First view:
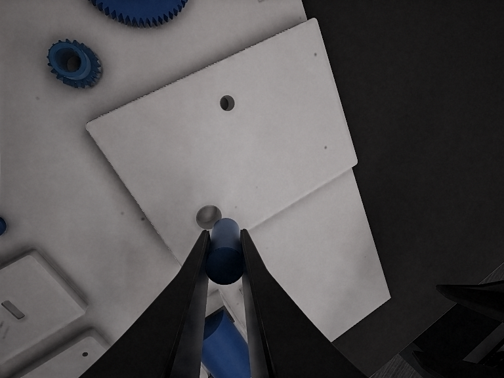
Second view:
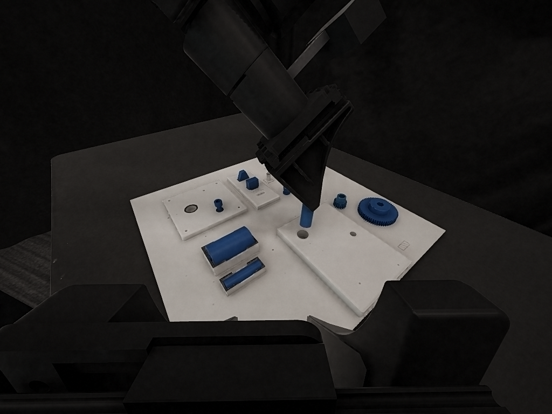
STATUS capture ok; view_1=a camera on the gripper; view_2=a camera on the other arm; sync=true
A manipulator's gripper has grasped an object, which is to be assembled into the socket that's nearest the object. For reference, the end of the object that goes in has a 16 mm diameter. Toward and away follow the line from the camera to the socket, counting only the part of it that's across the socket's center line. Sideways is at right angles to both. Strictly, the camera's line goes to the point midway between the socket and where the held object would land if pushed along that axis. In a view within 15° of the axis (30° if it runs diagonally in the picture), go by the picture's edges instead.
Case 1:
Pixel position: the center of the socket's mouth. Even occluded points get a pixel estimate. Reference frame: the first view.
x=209, y=217
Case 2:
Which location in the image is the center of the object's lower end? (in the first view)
x=226, y=231
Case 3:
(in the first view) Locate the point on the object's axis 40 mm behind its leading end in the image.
x=225, y=257
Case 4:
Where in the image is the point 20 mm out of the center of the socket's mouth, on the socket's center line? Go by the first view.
x=215, y=229
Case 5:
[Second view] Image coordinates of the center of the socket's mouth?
x=302, y=234
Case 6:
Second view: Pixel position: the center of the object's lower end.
x=305, y=225
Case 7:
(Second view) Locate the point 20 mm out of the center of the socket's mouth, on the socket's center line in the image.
x=304, y=224
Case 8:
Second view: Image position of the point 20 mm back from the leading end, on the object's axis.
x=307, y=211
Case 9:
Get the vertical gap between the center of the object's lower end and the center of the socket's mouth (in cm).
2.44 cm
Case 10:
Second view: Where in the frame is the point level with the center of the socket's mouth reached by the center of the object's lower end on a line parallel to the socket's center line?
x=303, y=236
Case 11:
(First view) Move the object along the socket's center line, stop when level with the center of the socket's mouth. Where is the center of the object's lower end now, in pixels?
x=216, y=216
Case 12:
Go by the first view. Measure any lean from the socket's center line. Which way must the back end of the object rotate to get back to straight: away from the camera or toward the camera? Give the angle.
Away from the camera, 13°
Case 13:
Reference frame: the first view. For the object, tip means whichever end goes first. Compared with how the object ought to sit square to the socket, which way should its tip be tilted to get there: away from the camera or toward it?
Toward it
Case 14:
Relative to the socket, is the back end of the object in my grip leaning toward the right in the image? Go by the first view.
No
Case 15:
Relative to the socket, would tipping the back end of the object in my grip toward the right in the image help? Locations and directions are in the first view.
Yes
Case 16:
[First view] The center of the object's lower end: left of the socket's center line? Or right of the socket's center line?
right
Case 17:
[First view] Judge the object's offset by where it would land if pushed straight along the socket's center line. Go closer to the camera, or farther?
Closer.
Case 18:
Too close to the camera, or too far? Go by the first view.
Too far.
